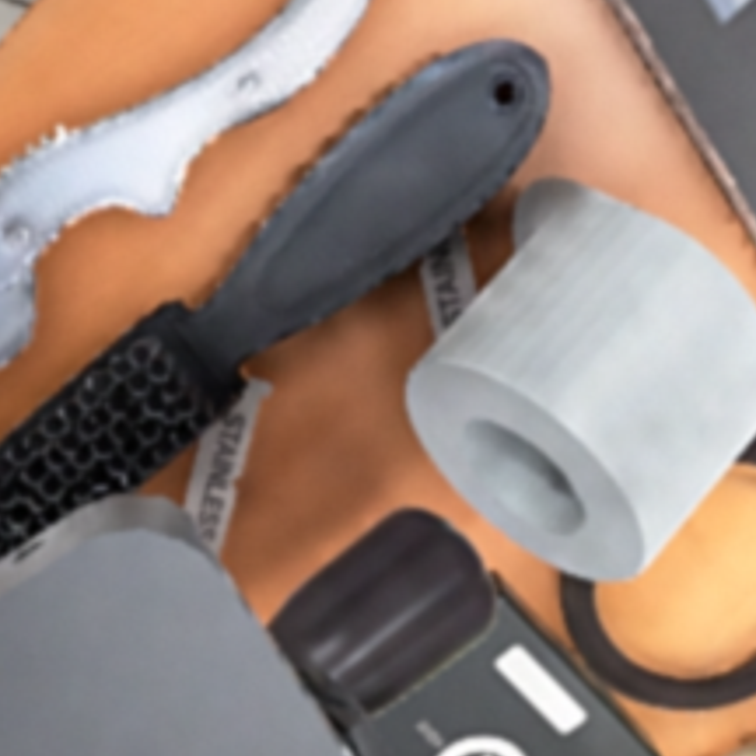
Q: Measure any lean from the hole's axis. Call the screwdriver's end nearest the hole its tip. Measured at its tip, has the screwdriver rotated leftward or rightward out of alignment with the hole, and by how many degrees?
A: Rightward, 10.7°
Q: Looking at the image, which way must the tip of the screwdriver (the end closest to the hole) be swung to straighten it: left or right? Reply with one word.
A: left
